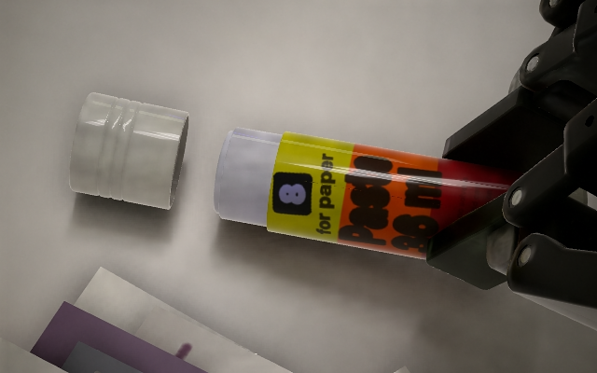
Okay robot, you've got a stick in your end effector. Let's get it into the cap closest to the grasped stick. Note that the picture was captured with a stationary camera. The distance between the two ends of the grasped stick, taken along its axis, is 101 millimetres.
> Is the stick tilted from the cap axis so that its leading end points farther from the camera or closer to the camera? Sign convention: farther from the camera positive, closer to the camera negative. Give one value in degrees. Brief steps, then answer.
If it were straight, the stick would be seen about 88° from end-on
It's seen about 81° from end-on
Its back end leans 88 - 81 = 7° closer to the camera, so its leading end points farther from the camera
=> 7
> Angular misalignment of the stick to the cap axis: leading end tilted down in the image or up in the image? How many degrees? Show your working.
Leading end at (222, 171)
50 mm back along its center line: (393, 201)
If it were straight, that would be at (391, 205)
The difference has a component of 4.0 px up in the image
At about 3.47 px/mm, that's 4.0 / 3.47 = 1.2 mm
Its back end leans asin(1.2 / 50) = 1° that way, so its leading end points down in the image
=> down, 1 deg
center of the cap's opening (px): (179, 161)
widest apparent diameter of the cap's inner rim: 92 px
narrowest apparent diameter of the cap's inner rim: 7 px
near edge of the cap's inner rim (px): (175, 160)
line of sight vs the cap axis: 86 deg
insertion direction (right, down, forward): [-0.98, -0.20, -0.04]
